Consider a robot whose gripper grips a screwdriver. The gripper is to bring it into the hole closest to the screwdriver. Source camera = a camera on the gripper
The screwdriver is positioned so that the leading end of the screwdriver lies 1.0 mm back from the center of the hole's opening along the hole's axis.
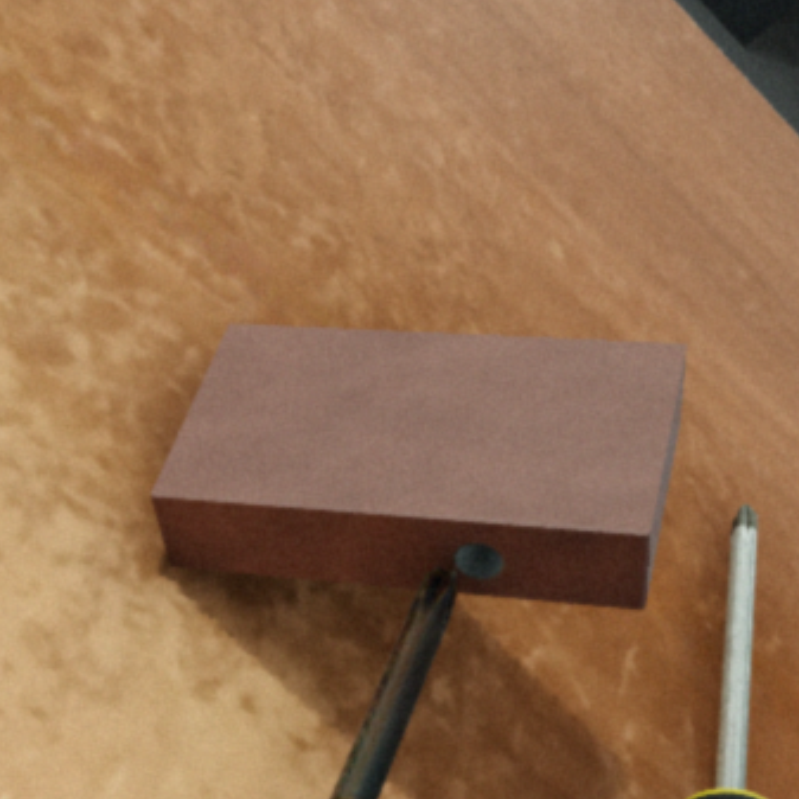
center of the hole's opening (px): x=478, y=561
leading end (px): x=446, y=574
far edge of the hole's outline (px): x=474, y=577
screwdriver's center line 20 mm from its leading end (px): x=394, y=697
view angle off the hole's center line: 46 degrees
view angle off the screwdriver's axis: 47 degrees
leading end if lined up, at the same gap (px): x=477, y=567
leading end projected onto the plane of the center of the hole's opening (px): x=448, y=568
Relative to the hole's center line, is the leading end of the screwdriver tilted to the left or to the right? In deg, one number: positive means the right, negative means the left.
5
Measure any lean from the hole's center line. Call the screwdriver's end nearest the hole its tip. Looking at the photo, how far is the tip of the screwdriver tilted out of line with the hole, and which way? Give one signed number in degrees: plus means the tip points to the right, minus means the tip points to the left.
5°
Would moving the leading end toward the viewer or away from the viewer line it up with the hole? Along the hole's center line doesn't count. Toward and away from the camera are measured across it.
toward
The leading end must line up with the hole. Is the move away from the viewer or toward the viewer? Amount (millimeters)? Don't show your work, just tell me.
2.4 mm toward
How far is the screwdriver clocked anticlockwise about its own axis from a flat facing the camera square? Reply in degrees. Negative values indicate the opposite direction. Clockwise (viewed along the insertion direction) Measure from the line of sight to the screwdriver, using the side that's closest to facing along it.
19
